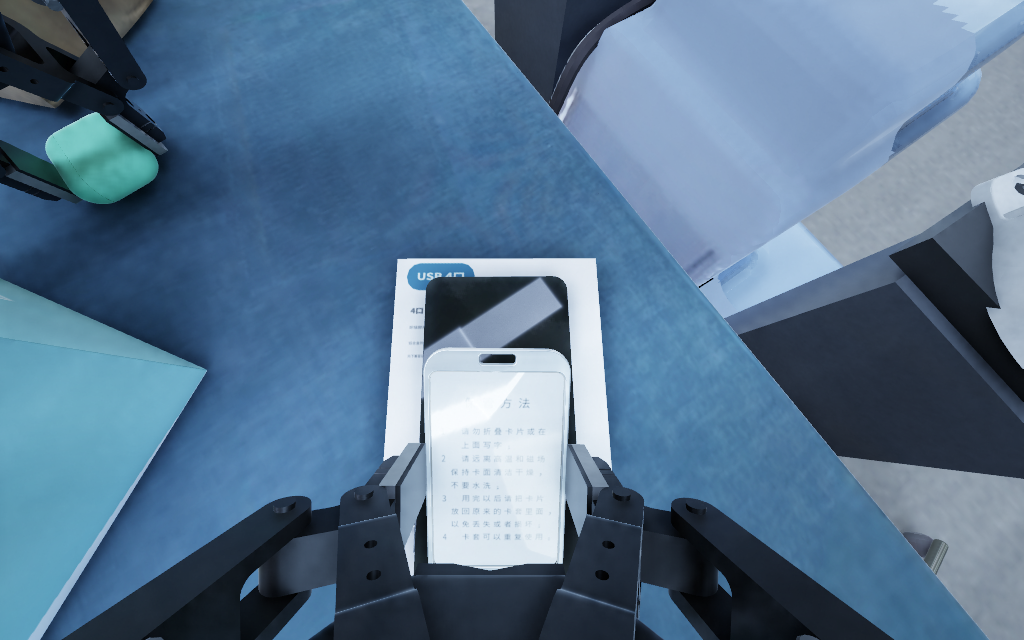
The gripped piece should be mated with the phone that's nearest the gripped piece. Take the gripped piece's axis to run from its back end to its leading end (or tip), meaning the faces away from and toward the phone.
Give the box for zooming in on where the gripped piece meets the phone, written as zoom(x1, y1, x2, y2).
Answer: zoom(220, 90, 770, 640)
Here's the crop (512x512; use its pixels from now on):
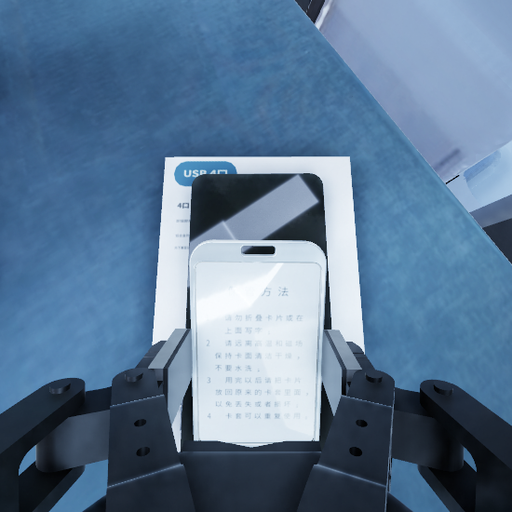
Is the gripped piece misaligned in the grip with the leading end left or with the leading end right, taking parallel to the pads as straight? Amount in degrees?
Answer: Unclear from this view: probably between 11.0° left and 24.0° right. I'd look again from closer, or from another side.
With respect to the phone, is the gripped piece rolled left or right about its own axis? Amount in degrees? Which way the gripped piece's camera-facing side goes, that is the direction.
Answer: 1.4° right
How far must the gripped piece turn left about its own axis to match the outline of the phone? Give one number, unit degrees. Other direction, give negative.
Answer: 1.4
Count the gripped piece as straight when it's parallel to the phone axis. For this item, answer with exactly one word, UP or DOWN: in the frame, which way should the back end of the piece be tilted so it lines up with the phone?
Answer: UP
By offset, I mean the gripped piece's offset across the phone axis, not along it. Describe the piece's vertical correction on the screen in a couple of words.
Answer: Move it up
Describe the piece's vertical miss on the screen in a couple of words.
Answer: Too far down
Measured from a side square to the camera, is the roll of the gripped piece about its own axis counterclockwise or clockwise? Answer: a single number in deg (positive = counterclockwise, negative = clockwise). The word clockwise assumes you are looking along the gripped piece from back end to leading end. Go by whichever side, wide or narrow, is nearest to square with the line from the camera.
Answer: 1.9
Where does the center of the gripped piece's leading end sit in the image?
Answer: [257, 346]
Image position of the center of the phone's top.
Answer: [259, 328]
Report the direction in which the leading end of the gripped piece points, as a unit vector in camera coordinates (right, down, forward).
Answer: [-0.02, -0.16, 0.99]
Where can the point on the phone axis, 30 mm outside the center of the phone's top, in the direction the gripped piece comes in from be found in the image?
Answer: [258, 333]
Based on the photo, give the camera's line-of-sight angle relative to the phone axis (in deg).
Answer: 4.1
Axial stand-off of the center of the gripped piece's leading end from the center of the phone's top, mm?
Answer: Can't tell exactly when looking along the axis: about 4 to 22 mm. A look from the side would help.
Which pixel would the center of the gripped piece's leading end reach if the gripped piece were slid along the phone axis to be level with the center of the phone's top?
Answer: [258, 341]
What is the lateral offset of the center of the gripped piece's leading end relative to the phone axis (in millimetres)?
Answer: 6.2
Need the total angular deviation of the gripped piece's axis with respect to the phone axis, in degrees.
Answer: 23.7
